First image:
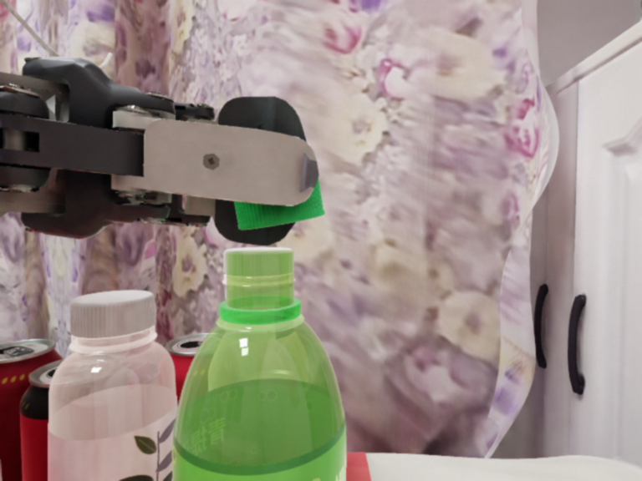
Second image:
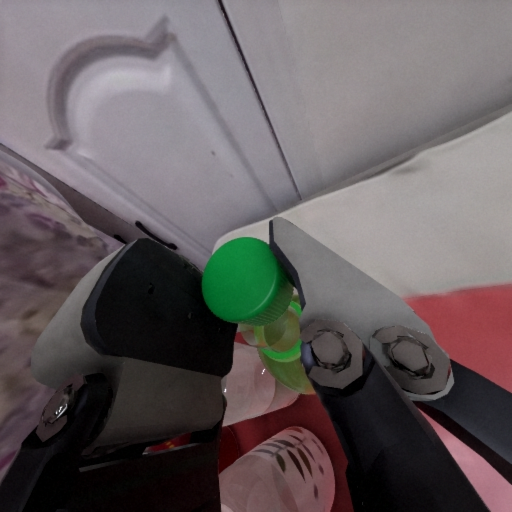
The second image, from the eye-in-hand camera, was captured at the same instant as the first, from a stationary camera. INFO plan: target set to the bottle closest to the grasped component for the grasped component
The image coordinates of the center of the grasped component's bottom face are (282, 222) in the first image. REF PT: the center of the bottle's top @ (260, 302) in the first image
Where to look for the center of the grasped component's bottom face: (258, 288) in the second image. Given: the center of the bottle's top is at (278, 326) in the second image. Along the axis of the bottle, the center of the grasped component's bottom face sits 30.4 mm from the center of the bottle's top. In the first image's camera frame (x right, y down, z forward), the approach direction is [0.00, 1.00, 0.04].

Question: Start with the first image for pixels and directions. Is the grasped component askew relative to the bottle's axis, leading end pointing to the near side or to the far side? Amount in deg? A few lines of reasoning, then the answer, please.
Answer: If it were straight, the grasped component would be seen about 90° from end-on
It's seen about 87° from end-on
Its tail end leans 90 - 87 = 3° to the near side, so its leading end points to the far side
Answer: 3° to the far side
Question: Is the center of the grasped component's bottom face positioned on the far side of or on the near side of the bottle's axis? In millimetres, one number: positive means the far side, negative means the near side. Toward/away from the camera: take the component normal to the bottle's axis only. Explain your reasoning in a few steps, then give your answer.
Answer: The first image: leading end at (282, 222), bottle at (260, 302)
The second image: leading end at (258, 288), bottle at (278, 326)
Let g be the gap along the axis, d the offset away from the first image's camera, and s the offset to the right in the first image
s ≈ 8.2 mm
In the first image it looks 28.5 mm out along the axis: 0.98 g + 0.2 d - 0.01 s = 28.5
In the second image it looks -10.3 mm across the axis (down is positive): 0.73 d - 0.68 s = -10.3
Solving: g = 30.5 mm, d = -6.5 mm
Answer: -6.5
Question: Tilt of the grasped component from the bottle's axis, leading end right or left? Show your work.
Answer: Leading end at (282, 222)
10 mm back along its center line: (277, 194)
If it were straight, that would be at (282, 194)
The difference has a component of 4.9 px left
At about 2.79 px/mm, that's 4.9 / 2.79 = 1.8 mm
Its tail end leans asin(1.8 / 10) = 10° that way, so its leading end points right
Answer: Right
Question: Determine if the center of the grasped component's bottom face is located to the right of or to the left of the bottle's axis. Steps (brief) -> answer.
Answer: Leading end at (282, 222), bottle at (260, 302)
Gap along the axis ≈ 30.4 mm
Pushed straight on, it lands at (283, 305)
Its miss has a component of 22.2 px right
Scale that way ≈ 2.71 px/mm
Offset = 22.2 / 2.71 = 8.2 mm
Answer: Right
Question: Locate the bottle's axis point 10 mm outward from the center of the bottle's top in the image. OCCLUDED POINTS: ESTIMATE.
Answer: (260, 276)
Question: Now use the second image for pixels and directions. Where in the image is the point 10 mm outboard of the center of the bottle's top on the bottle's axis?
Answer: (270, 322)
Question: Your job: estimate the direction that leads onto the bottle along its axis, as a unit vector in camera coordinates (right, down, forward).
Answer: [0.47, 0.48, 0.74]
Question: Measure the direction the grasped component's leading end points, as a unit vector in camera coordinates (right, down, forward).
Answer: [0.38, 0.37, 0.85]
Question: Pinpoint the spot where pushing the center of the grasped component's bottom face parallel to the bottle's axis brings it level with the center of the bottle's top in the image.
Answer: (283, 307)
